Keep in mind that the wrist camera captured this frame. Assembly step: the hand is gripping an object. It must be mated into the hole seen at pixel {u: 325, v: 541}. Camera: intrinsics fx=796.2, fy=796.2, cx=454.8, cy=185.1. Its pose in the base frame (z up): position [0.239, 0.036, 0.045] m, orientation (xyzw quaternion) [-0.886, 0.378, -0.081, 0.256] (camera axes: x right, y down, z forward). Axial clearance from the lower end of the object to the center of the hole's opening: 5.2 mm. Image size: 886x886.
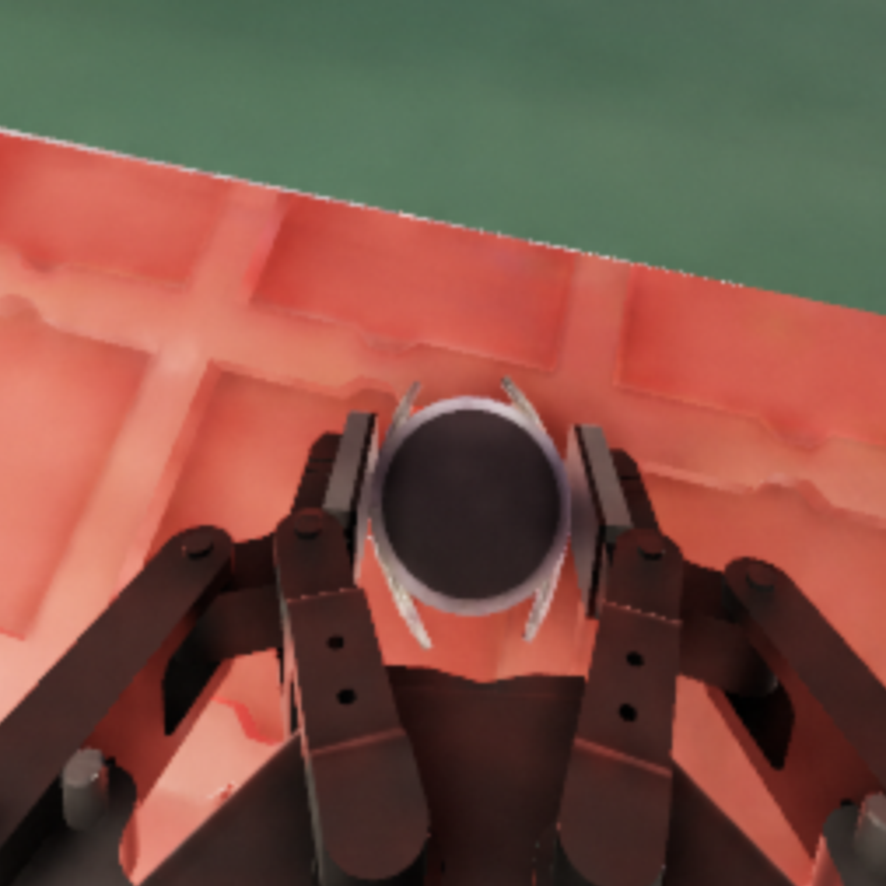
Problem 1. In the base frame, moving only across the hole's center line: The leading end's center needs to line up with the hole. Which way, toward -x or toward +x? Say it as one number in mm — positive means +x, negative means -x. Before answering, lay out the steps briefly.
Move to the right ≈ -34.4 mm, along [0.70, -0.71, 0.00]
Move toward the bottom of the picture ≈ 7.3 mm, along [-0.71, -0.70, 0.00]
x: -34.4 × 0.7 + 7.3 × -0.71 = -29.3 mm
Answer: -29.3

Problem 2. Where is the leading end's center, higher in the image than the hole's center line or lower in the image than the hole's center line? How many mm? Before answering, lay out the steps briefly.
Leading end at [468, 504], hole at [325, 541]
Gap along the axis ≈ 5.2 mm
Pushed straight in, it lands at [468, 507]
Its miss has a component of 32.6 px toward the top of the picture
Scale that way ≈ 4.48 px/mm
Offset = 32.6 / 4.48 = 7.3 mm
Answer: 7.3 mm higher

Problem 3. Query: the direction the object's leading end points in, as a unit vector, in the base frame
[-0.02, 0.12, -0.99]

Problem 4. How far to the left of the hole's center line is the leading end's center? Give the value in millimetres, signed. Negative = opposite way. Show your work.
Leading end at [468, 504], hole at [325, 541]
Gap along the axis ≈ 5.2 mm
Pushed straight in, it lands at [468, 507]
Its miss has a component of 142.5 px to the right
Scale that way ≈ 4.14 px/mm
Offset = 142.5 / 4.14 = 34.4 mm
Answer: -34.4

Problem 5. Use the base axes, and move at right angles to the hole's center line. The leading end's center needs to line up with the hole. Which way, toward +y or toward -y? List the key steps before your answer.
Move to the right ≈ -34.4 mm, along [0.70, -0.71, 0.00]
Move toward the bottom of the picture ≈ 7.3 mm, along [-0.71, -0.70, 0.00]
y: -34.4 × -0.71 + 7.3 × -0.7 = 19.3 mm
Answer: +y

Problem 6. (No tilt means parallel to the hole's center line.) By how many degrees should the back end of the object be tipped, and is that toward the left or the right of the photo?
6°, toward the left.

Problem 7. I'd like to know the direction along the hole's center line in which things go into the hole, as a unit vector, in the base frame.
[0.00, 0.00, -1.00]

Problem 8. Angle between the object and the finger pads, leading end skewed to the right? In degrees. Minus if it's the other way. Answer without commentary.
-1

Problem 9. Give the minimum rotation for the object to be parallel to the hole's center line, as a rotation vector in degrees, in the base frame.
[-7, -1, 0]
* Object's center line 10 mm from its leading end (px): [470, 499]
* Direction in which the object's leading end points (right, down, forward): [-0.05, 0.45, 0.89]
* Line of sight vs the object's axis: 6°
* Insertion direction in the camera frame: [0.05, 0.52, 0.86]
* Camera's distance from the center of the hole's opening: 21.1 cm
